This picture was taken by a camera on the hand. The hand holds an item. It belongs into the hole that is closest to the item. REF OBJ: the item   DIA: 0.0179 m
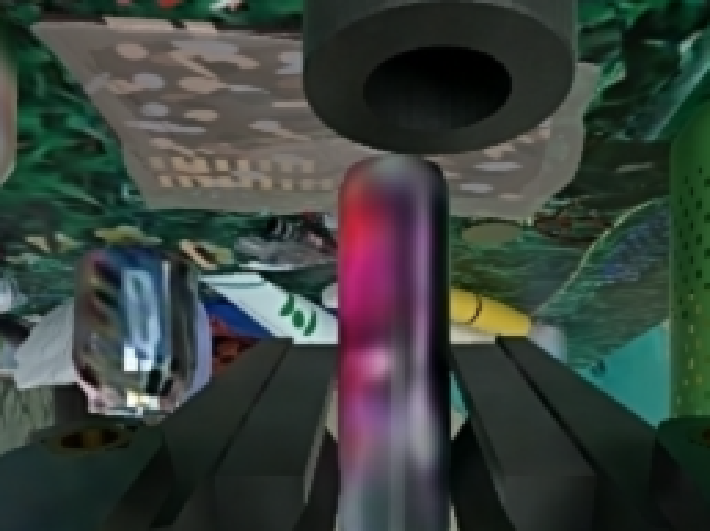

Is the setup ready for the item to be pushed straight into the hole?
No. Move the item 6.6 mm right and 9.5 mm to the near side. Then slide it straight in.
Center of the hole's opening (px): (436, 92)
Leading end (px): (393, 178)
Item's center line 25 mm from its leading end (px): (394, 331)
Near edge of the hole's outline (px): (439, 45)
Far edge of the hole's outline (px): (434, 131)
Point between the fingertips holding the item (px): (394, 411)
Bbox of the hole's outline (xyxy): [363, 45, 512, 130]
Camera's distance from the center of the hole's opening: 11.8 cm
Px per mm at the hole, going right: 6.8
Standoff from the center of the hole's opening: 8.3 mm
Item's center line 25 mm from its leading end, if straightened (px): (392, 332)
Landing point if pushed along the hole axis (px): (394, 127)
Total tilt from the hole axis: 1 degree
